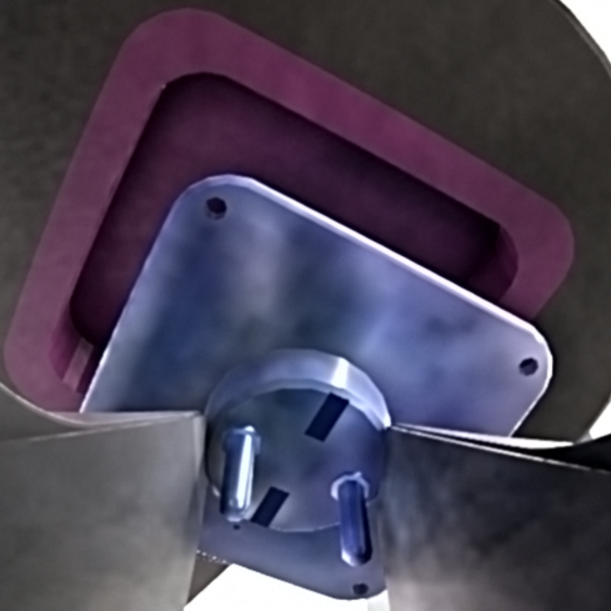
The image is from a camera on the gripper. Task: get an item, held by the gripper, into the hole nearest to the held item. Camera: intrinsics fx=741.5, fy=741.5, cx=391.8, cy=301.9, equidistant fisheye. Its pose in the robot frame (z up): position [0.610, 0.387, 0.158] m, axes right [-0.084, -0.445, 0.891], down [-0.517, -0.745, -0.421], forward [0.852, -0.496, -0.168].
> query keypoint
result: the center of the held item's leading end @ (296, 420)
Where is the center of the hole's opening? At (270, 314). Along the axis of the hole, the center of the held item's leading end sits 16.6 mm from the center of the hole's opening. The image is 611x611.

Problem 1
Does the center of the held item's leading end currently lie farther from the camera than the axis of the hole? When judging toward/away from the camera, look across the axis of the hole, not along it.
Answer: Yes
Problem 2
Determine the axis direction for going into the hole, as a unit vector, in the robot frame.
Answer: [1.00, 0.01, 0.00]
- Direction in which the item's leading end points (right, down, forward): [-0.11, -0.41, 0.91]
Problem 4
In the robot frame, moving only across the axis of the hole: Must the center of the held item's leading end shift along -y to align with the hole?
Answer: No
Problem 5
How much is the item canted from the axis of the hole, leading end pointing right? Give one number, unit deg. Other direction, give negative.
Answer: -1
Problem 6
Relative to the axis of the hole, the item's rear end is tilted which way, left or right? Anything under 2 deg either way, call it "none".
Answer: none
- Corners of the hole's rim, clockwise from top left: (175, 50), (540, 247), (343, 498), (36, 373)
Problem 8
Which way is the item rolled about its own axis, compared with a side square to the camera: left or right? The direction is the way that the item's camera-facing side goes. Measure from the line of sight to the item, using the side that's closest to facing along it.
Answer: Right
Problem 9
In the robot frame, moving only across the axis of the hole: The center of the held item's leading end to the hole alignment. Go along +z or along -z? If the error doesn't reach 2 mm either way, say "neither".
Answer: neither
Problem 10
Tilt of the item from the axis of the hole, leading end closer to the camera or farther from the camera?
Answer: Farther
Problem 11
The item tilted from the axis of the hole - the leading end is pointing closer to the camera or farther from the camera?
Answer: Farther
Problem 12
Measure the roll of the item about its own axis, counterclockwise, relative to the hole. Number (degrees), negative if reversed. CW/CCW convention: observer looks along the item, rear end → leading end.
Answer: 0
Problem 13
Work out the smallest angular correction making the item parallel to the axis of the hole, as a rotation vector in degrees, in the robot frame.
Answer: [0, -5, 6]
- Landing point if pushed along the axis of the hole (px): (298, 361)
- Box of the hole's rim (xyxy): [36, 50, 540, 498]
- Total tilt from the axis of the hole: 7 deg
